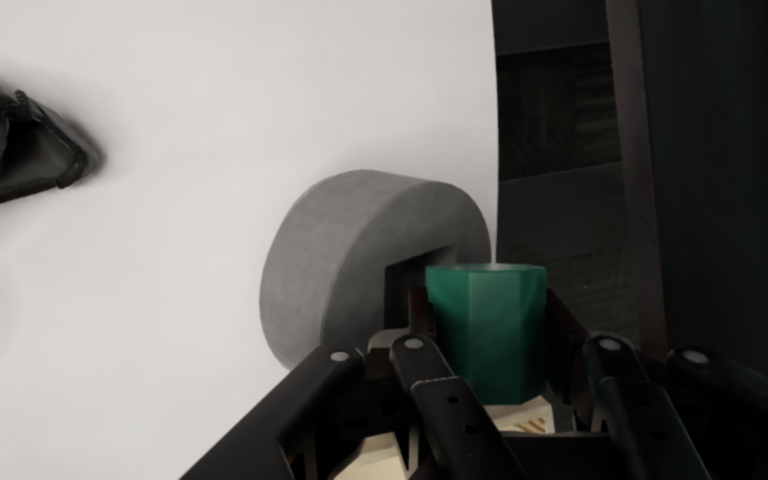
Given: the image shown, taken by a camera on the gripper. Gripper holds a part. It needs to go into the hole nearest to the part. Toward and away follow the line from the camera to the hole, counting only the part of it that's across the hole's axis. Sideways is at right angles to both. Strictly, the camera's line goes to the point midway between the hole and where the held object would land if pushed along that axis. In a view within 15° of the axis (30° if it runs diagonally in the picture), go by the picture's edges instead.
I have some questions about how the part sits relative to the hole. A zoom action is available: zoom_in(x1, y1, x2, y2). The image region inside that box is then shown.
zoom_in(320, 180, 610, 470)
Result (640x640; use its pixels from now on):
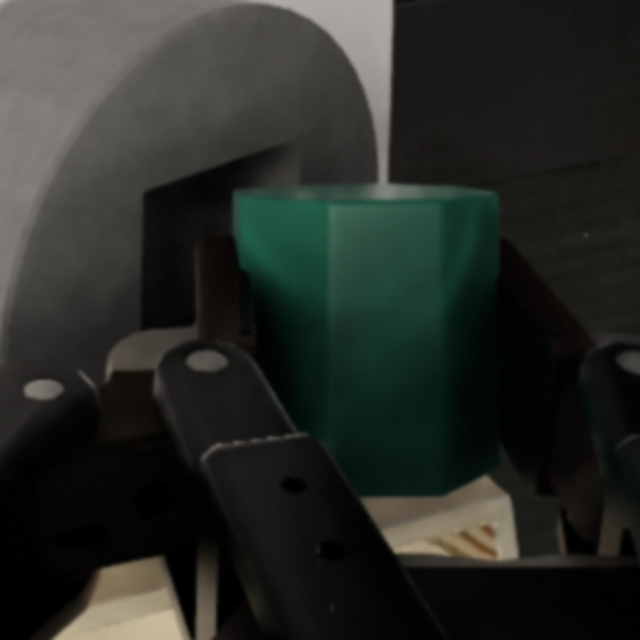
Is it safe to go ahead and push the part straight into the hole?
No. Tilt the part's tail end 12° down in the image and 6° away from the camera, pivoting on its leading end. Turn it 12° counterclockwise, as seen from its tail end. Shift the part 2.2 mm up in the image. Then slide it straight in.
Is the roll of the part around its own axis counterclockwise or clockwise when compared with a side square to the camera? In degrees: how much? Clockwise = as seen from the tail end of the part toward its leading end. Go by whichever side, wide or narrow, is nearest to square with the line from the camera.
12° counterclockwise
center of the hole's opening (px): (224, 277)
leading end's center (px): (263, 308)
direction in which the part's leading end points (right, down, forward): [-0.69, 0.01, 0.72]
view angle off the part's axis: 51°
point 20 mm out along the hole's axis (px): (320, 318)
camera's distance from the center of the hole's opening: 17.9 cm
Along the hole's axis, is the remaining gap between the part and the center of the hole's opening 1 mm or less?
no
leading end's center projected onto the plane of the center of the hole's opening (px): (219, 289)
